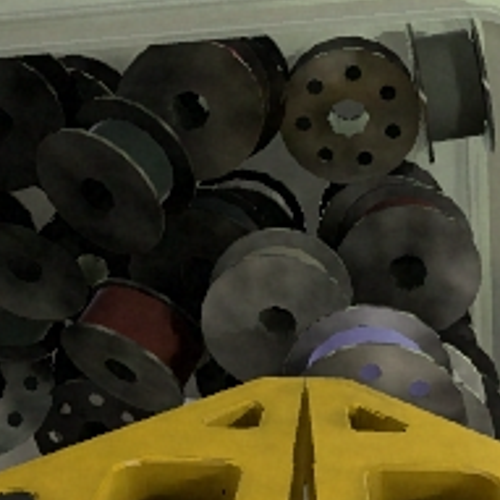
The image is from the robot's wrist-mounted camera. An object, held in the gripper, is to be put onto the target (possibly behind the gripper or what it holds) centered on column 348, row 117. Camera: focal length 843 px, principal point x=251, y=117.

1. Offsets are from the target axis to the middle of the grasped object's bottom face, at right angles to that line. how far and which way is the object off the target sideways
1.8 mm right
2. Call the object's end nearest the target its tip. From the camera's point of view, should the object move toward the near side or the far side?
Toward the near side.
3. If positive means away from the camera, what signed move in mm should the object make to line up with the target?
-24.9 mm
